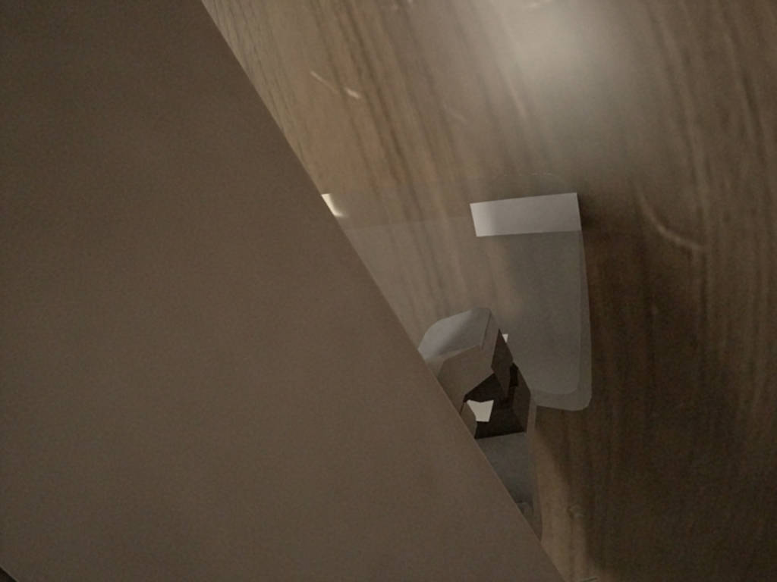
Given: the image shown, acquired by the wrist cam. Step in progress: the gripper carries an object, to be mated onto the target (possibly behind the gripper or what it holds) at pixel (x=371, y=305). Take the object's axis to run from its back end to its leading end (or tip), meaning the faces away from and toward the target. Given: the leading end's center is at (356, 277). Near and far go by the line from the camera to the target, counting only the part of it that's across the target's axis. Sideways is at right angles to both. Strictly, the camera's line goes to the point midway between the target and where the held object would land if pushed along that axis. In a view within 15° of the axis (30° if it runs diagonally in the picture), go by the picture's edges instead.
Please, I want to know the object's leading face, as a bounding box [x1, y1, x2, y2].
[232, 171, 578, 397]
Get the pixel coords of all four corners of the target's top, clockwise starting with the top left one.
(241, 239), (577, 191), (592, 414), (283, 355)
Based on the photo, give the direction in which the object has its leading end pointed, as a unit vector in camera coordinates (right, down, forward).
[0.63, -0.38, 0.68]
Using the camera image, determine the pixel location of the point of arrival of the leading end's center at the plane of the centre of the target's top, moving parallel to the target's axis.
(361, 274)
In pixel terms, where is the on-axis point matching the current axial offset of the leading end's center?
(367, 308)
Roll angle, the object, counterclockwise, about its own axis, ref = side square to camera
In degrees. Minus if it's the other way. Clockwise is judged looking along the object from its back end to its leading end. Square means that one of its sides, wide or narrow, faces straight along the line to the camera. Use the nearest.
-22
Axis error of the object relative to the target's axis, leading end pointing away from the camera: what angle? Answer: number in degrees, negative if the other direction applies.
-1
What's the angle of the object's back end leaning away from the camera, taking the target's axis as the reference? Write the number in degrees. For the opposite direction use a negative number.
+1
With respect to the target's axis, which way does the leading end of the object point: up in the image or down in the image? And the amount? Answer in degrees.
down, 1 deg
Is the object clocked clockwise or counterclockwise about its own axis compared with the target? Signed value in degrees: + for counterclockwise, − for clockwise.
-4
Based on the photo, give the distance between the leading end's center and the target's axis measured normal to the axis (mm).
12.1 mm
